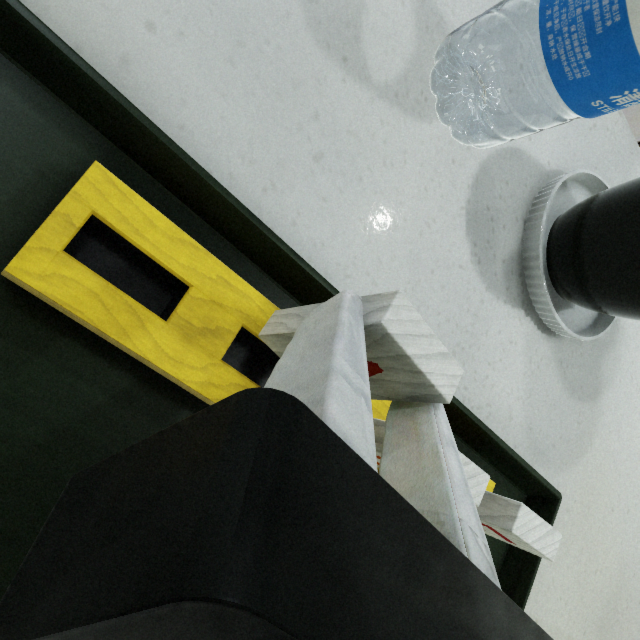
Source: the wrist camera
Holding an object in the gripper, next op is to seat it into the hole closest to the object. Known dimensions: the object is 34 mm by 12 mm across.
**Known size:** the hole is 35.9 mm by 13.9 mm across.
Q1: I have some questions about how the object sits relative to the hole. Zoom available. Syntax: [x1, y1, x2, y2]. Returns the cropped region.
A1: [180, 210, 470, 500]
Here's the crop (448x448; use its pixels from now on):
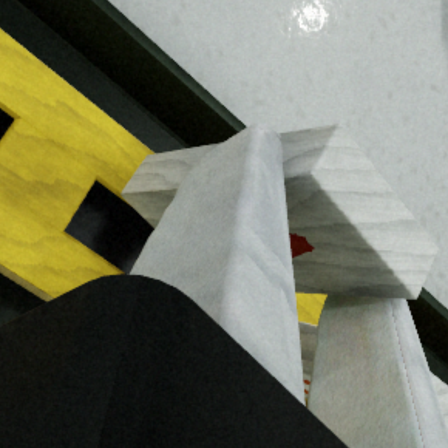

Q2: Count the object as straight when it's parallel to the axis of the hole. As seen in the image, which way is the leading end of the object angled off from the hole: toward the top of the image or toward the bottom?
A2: bottom

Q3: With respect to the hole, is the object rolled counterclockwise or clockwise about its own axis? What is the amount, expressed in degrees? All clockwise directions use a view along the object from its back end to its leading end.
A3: clockwise, 7°

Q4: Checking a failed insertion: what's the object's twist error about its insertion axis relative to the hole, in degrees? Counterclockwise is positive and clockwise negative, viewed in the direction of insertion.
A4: -7°

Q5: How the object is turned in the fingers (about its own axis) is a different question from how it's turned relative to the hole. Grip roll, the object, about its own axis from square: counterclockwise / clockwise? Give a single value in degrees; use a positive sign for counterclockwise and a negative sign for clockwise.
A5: 0

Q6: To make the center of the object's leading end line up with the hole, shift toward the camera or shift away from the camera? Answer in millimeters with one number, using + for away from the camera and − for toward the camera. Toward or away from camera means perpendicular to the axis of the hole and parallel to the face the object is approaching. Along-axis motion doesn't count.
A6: -4.6

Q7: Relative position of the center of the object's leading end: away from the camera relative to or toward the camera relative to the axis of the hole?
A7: away

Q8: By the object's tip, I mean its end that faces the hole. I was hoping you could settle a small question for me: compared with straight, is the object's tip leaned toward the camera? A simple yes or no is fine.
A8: Yes

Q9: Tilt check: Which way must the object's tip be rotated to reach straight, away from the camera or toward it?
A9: The tip must be rotated 4° away from the camera.
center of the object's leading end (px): [182, 223]
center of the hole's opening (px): [140, 247]
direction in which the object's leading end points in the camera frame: [-0.64, 0.08, 0.77]
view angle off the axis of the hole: 30°
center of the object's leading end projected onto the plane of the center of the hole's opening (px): [161, 220]
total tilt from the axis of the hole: 7°
